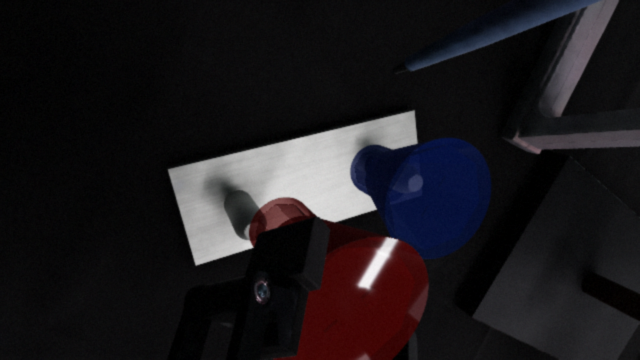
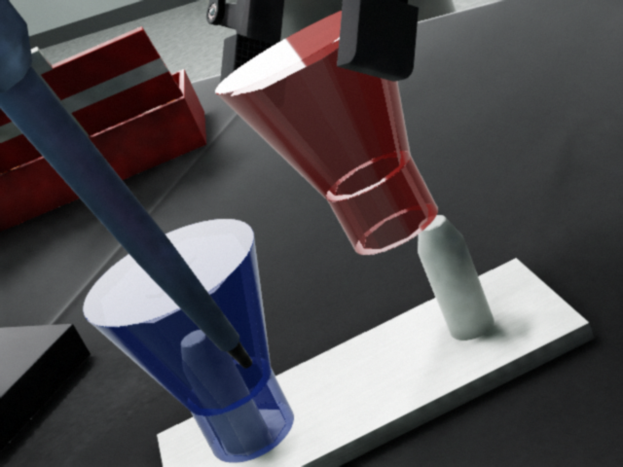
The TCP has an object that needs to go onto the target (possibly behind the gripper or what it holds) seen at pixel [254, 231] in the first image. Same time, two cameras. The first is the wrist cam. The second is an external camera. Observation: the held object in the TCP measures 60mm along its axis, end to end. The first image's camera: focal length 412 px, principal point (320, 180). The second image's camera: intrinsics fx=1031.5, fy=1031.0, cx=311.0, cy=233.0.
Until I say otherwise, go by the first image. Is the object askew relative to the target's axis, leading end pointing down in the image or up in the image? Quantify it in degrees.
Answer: up, 7°

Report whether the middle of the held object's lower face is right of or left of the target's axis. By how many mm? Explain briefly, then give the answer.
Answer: Leading end at (280, 227), target at (254, 231)
Gap along the axis ≈ 2.5 mm
Pushed straight on, it lands at (279, 225)
Its miss has a component of 24.8 px right
Scale that way ≈ 2.43 px/mm
Offset = 24.8 / 2.43 = 10.2 mm
=> right, 10.2 mm

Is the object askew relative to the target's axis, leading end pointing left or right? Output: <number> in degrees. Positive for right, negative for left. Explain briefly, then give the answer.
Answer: Leading end at (280, 227)
50 mm back along its center line: (340, 298)
If it were straight, that would be at (325, 285)
The difference has a component of 16.1 px right
At about 3.14 px/mm, that's 16.1 / 3.14 = 5.1 mm
Its rear end leans asin(5.1 / 50) = 6° that way, so its leading end points left
=> -6
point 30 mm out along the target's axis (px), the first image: (272, 262)
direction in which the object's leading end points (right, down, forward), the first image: [-0.44, -0.34, 0.83]
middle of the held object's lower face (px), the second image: (396, 229)
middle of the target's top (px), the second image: (431, 222)
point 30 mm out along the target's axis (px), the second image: (396, 131)
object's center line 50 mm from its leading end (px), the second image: (315, 77)
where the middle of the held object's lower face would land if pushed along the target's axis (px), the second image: (399, 236)

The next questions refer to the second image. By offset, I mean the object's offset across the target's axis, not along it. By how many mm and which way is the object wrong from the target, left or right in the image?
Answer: 10.2 mm left
